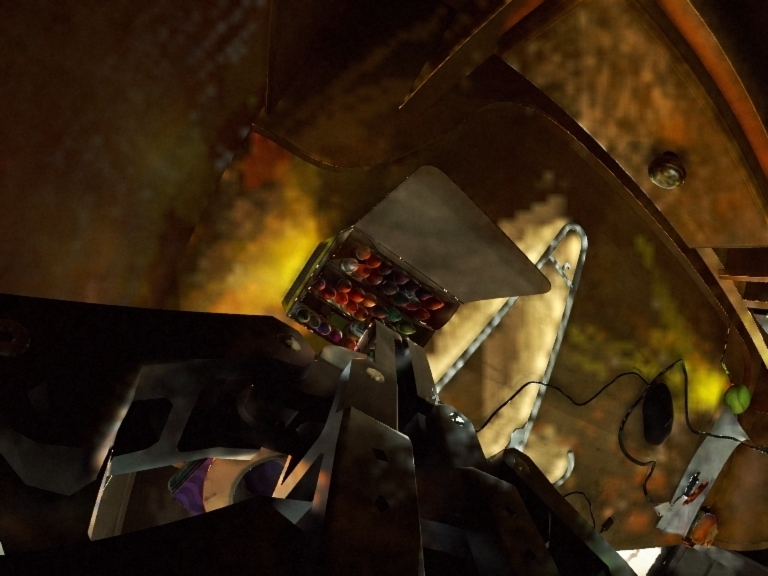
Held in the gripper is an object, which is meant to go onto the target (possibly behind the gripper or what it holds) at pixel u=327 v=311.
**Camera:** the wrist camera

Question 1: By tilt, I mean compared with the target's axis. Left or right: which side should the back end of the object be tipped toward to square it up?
Right

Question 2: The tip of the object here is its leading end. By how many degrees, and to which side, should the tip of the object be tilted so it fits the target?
6° to the left

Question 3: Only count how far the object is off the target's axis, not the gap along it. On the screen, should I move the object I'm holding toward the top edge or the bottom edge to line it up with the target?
bottom

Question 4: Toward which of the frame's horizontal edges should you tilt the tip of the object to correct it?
Toward the top edge

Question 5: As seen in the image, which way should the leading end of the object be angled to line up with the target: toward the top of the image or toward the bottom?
top
